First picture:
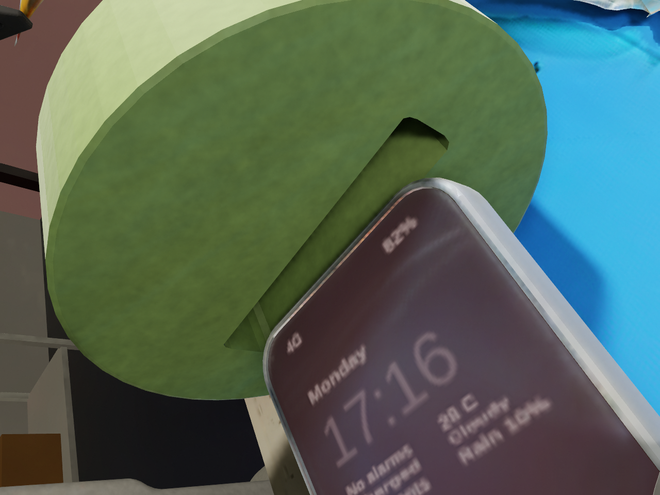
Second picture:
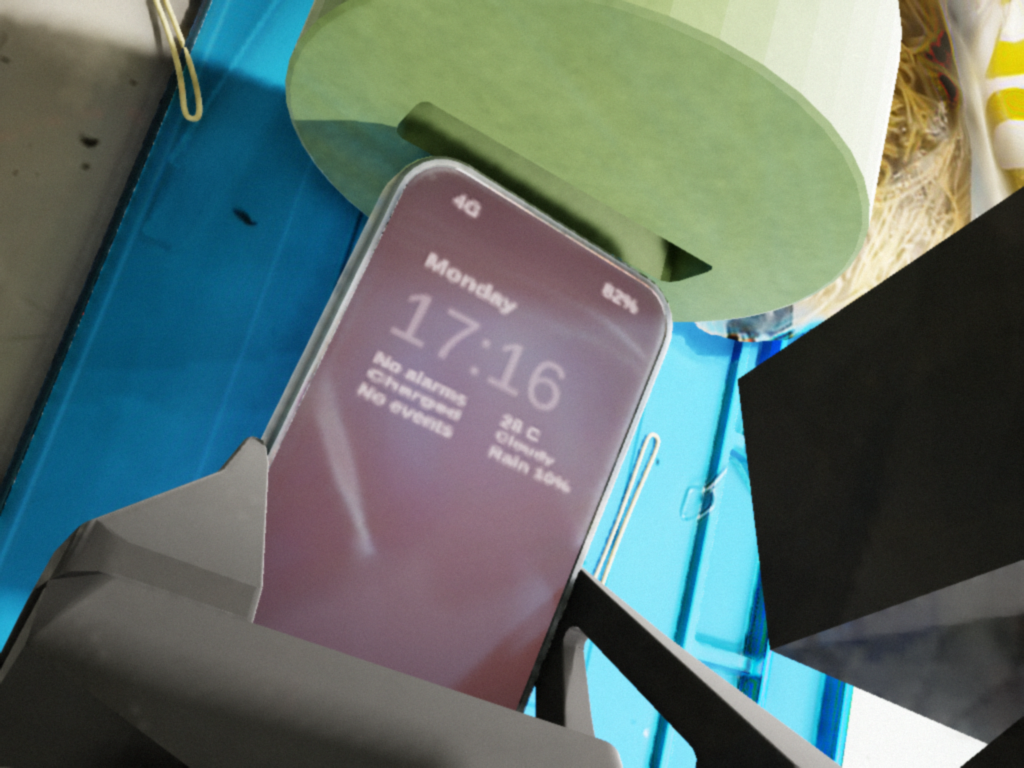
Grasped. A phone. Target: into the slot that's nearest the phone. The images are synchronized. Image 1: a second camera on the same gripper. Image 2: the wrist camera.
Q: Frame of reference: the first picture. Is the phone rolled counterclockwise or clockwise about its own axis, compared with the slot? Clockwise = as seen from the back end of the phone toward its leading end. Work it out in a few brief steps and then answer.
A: Across its leading end, its midline runs from (278, 335) to (425, 179)
Matched to the slot, that would run from (275, 335) to (428, 180)
So it's rolled about 2° counterclockwise
So: Counterclockwise
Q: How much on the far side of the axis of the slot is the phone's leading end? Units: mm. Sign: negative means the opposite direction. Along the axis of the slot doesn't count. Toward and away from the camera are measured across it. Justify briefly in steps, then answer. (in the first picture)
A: The first picture: leading end at (344, 265), slot at (329, 252)
The second picture: leading end at (553, 226), slot at (561, 204)
Let g be the gap along the axis, d the offset away from the first picture's camera, and s the offset to the right in the first picture
s ≈ 1.6 mm
In the first picture it looks 4.8 mm out along the axis: 0.78 g + 0.62 d = 4.8
In the second picture it looks -0.4 mm across the axis (right is positive): -0.83 d + 0.55 s = -0.4
Solving: g = 4.9 mm, d = 1.5 mm
So: 1.5
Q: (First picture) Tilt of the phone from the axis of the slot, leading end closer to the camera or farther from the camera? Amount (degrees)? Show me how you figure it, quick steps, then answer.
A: If it were straight, the phone would be seen about 53° from end-on
It's seen about 61° from end-on
Its back end leans 61 - 53 = 8° farther from the camera, so its leading end points closer to the camera
So: Closer, 8°
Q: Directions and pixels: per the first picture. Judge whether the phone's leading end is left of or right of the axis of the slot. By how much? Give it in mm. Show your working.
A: Leading end at (344, 265), slot at (329, 252)
Gap along the axis ≈ 5.0 mm
Pushed straight in, it lands at (336, 252)
Its miss has a component of 6.2 px right
Scale that way ≈ 3.87 px/mm
Offset = 6.2 / 3.87 = 1.6 mm
So: Right, 1.6 mm
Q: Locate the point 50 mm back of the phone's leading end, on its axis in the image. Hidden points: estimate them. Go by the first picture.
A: (447, 450)
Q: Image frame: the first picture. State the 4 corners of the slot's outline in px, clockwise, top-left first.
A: (407, 113), (454, 141), (272, 353), (221, 347)
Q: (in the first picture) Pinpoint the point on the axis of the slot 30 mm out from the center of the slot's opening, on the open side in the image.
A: (380, 343)
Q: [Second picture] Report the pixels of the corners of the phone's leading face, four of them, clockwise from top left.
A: (430, 162), (448, 147), (669, 286), (640, 292)
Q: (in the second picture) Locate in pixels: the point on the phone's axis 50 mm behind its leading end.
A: (466, 424)
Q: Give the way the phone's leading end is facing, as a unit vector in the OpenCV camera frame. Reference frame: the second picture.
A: [0.39, -0.90, 0.18]
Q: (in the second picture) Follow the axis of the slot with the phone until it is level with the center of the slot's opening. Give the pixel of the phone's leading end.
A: (559, 207)
